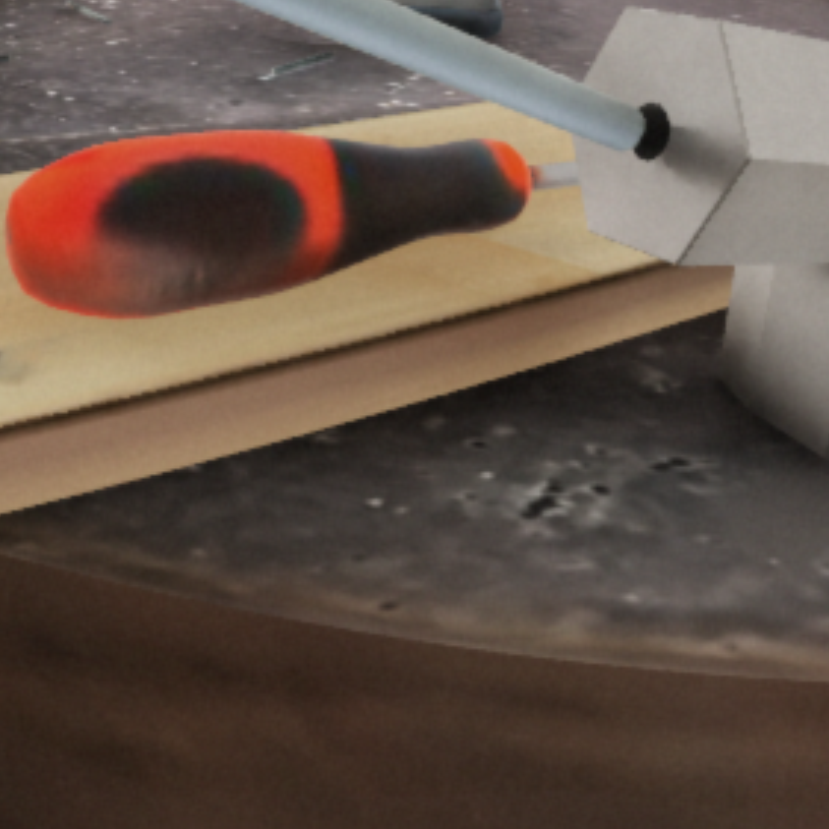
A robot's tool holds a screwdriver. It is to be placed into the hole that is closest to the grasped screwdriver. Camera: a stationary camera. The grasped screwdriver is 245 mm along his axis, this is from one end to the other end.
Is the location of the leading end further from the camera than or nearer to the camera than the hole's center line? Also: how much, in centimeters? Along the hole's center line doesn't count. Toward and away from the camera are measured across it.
0.01 cm nearer
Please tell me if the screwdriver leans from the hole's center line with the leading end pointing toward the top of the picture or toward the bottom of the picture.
down
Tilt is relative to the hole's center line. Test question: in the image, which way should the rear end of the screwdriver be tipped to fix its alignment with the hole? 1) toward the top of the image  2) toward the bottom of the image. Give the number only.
2
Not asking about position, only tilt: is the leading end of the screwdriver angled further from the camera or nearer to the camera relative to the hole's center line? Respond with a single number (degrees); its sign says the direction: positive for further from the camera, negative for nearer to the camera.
-1.9
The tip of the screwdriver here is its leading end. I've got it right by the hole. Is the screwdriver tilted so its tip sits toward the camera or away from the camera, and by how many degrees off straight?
Tip toward the camera, 1.9°
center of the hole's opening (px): (649, 131)
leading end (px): (632, 131)
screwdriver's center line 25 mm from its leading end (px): (495, 73)
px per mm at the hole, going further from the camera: 4.6
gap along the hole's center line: 0.34 cm
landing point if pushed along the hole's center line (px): (649, 133)
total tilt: 14.1°
